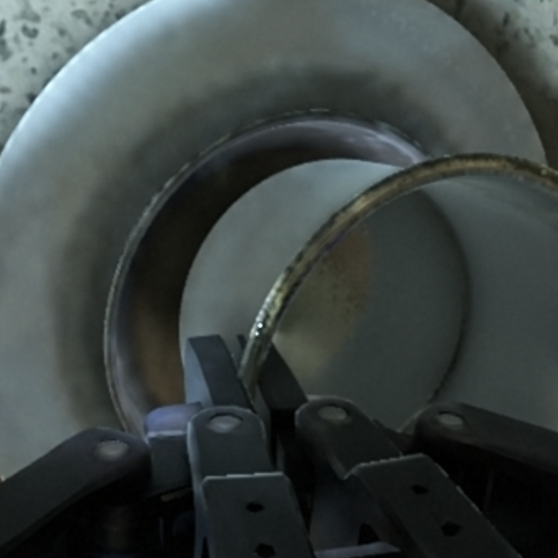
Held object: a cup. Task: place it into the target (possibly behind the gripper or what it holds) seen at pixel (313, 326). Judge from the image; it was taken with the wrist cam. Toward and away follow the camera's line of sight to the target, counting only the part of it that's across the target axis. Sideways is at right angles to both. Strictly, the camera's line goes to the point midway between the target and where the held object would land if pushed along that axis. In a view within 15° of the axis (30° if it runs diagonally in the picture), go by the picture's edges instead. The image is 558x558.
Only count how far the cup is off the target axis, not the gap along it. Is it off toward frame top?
Yes

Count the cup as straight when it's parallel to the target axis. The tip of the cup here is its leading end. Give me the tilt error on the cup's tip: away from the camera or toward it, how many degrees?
Away from the camera, 8°

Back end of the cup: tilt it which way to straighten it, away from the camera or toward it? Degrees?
Away from the camera, 8°

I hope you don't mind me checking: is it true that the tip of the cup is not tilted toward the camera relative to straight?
Yes

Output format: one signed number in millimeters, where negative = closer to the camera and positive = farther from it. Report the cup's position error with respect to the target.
-7

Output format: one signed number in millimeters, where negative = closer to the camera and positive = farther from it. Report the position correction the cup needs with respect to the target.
7
